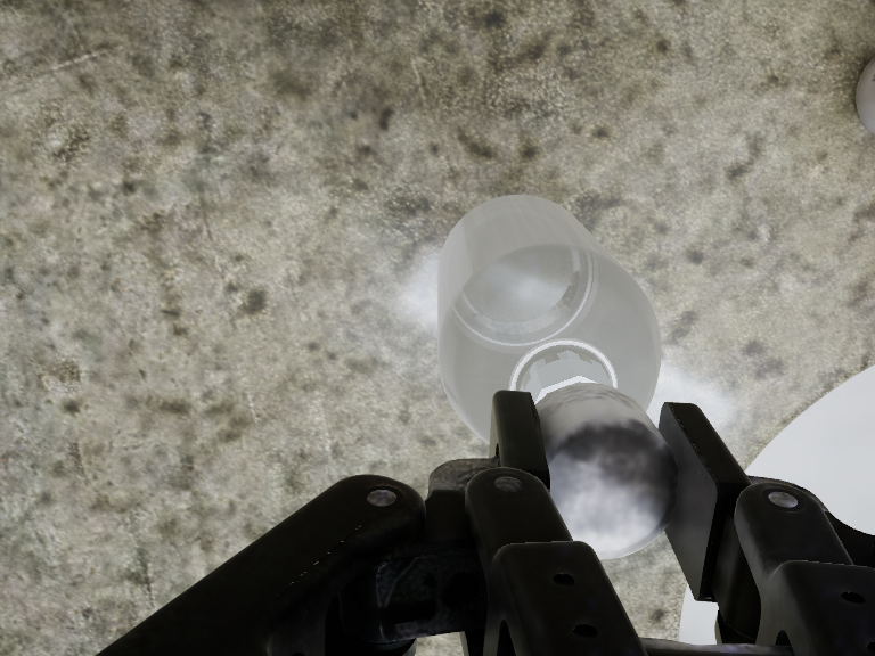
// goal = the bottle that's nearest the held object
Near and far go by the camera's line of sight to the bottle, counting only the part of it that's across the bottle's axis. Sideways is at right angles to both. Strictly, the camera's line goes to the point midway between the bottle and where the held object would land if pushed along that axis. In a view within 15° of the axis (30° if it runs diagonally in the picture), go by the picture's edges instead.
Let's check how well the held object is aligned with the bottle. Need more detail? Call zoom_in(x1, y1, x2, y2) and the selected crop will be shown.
zoom_in(450, 320, 720, 590)
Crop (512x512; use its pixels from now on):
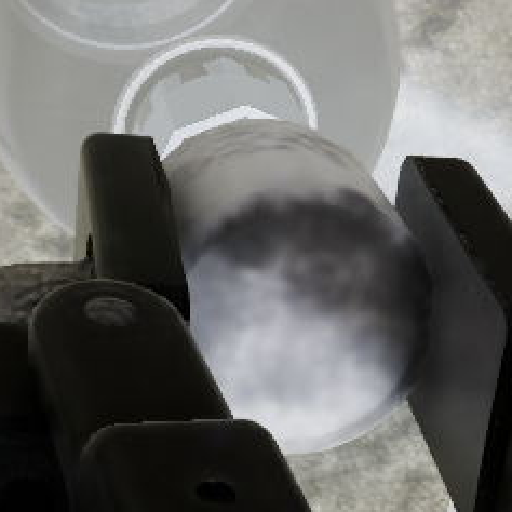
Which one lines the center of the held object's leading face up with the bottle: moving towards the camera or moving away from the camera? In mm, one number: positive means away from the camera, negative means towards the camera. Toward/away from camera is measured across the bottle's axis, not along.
+3
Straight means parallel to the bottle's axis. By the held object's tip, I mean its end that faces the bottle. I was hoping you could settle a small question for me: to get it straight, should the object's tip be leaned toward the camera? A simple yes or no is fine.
Yes
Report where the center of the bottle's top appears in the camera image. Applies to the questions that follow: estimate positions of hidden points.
(239, 196)
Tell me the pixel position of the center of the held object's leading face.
(257, 244)
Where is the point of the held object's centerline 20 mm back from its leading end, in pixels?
(289, 319)
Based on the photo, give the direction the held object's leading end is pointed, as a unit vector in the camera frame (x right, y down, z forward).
[0.01, -0.22, 0.97]
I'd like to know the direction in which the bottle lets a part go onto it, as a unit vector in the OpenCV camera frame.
[0.01, -0.27, 0.96]
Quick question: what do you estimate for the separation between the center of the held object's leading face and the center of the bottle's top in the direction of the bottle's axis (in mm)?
20 mm
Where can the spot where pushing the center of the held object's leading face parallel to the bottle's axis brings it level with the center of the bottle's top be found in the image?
(231, 176)
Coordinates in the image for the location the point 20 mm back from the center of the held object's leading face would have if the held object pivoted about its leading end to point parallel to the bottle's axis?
(290, 328)
